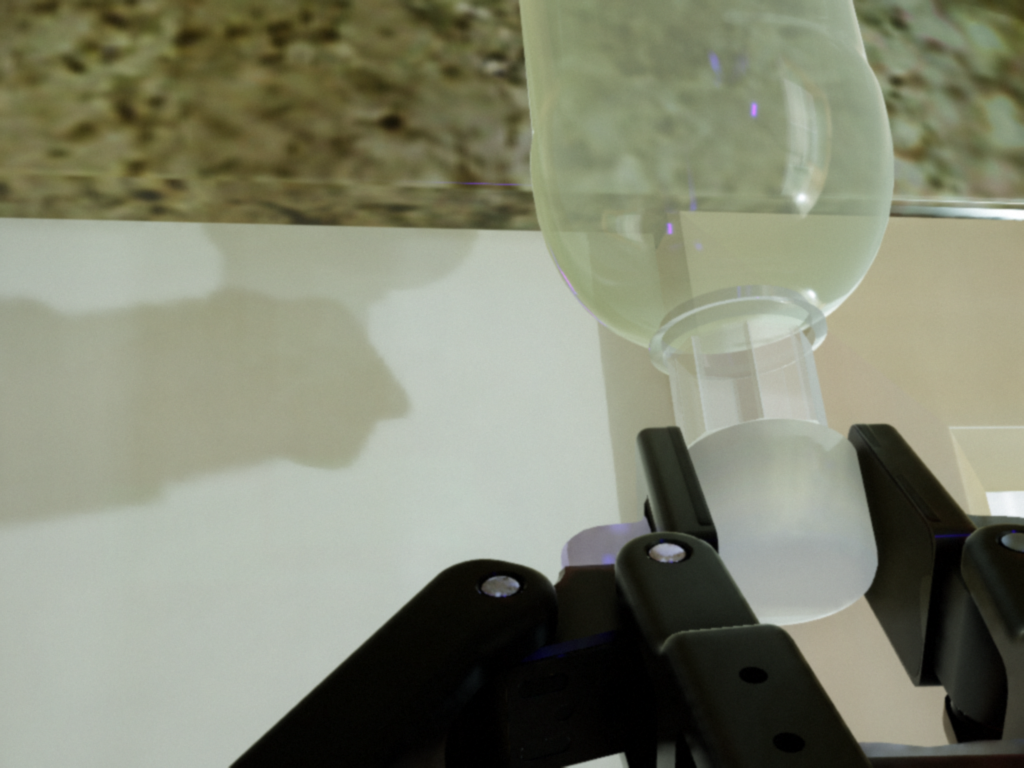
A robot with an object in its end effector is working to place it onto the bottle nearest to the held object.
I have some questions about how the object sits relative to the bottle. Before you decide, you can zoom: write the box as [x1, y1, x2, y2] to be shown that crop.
[620, 380, 910, 670]
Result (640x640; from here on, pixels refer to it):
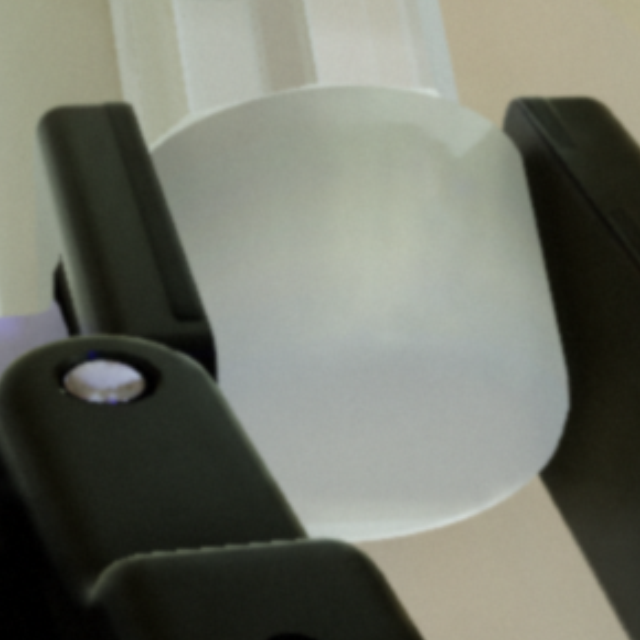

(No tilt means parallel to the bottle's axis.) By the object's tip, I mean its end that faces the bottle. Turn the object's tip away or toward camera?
toward
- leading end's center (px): (317, 206)
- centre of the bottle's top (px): (297, 143)
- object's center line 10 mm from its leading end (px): (337, 331)
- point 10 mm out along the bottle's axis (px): (321, 281)
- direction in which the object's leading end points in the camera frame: [0.01, -0.78, 0.63]
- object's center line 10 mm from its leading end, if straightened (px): (341, 347)
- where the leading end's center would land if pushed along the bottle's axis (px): (306, 142)
